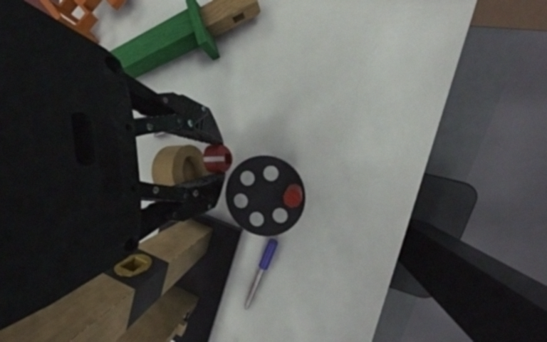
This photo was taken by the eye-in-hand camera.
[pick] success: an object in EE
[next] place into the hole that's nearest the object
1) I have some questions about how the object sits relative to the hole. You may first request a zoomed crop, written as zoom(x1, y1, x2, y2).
zoom(160, 120, 260, 220)
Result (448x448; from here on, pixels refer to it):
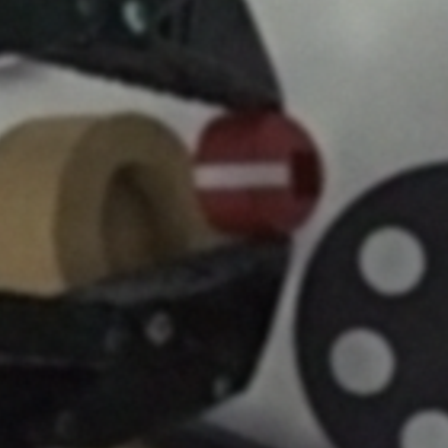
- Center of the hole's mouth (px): [147, 230]
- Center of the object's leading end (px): [232, 176]
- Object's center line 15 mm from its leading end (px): [281, 174]
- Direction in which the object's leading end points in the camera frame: [-0.95, 0.01, 0.30]
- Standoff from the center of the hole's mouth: 27.1 mm
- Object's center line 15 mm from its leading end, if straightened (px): [285, 174]
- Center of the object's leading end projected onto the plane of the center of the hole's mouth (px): [140, 179]
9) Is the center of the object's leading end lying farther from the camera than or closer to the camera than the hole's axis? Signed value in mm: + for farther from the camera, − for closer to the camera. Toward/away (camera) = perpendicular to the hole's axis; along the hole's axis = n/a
-1.7
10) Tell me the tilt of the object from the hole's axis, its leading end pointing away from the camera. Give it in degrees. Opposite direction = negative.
8
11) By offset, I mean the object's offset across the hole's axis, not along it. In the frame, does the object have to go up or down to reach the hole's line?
It has to go down in the frame.
